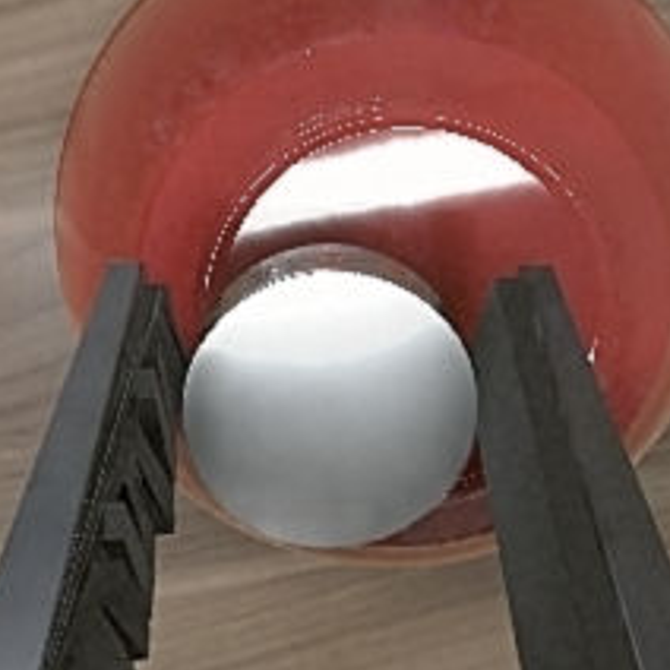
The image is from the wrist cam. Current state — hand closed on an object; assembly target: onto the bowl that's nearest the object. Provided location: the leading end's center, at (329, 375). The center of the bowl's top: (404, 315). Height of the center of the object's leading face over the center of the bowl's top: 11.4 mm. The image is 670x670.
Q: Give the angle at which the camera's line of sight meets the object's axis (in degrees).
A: 23°
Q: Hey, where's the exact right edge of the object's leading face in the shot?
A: (461, 362)
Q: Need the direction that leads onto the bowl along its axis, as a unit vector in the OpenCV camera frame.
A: [0.01, -0.20, 0.98]
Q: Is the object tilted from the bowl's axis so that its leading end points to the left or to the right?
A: left
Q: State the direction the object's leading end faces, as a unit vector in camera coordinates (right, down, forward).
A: [-0.05, -0.20, 0.98]
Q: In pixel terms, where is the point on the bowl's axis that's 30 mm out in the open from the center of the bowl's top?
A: (425, 397)
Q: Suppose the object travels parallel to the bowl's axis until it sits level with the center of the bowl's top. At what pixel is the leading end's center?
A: (331, 347)
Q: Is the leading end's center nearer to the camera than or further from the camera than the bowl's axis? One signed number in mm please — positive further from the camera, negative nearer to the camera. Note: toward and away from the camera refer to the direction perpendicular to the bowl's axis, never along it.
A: 4.3
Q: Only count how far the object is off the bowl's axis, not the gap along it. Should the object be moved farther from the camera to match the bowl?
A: No
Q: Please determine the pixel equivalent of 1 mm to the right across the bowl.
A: 6.3
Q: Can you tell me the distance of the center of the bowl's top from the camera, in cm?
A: 10.3 cm
